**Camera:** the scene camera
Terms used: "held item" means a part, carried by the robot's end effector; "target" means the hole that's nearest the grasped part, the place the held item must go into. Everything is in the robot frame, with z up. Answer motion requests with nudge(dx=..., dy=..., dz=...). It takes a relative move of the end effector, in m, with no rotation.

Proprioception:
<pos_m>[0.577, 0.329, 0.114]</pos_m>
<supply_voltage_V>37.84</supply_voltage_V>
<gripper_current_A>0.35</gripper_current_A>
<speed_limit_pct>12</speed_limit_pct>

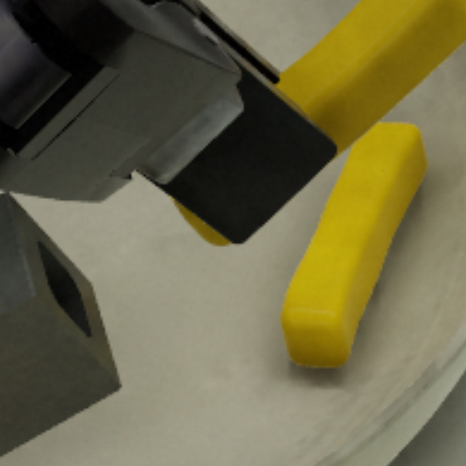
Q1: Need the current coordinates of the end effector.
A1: [0.577, 0.329, 0.114]
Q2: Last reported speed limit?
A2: 12%
